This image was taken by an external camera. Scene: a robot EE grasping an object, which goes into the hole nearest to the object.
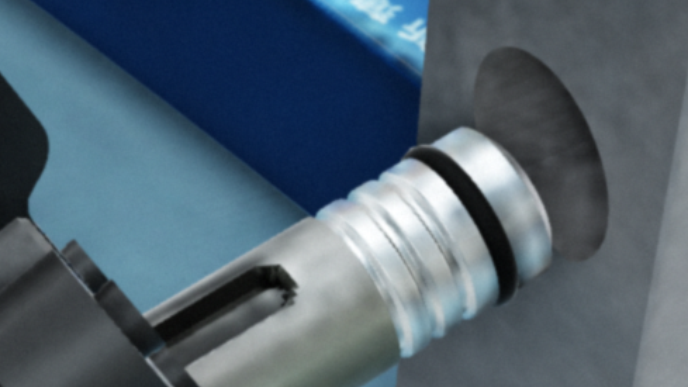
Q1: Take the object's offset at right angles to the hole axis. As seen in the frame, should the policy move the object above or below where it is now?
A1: Above

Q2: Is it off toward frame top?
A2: No

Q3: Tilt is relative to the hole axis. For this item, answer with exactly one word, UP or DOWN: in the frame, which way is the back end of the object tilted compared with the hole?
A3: DOWN

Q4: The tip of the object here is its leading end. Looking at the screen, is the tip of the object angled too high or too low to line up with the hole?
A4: Too high

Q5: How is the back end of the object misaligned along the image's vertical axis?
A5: Tilted down

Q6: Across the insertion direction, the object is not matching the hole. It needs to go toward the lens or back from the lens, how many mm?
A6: Toward the lens, 3.1 mm.

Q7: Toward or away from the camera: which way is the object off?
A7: Away from the camera

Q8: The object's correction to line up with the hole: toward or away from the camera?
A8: Toward

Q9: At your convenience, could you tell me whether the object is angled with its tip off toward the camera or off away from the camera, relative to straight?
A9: Toward
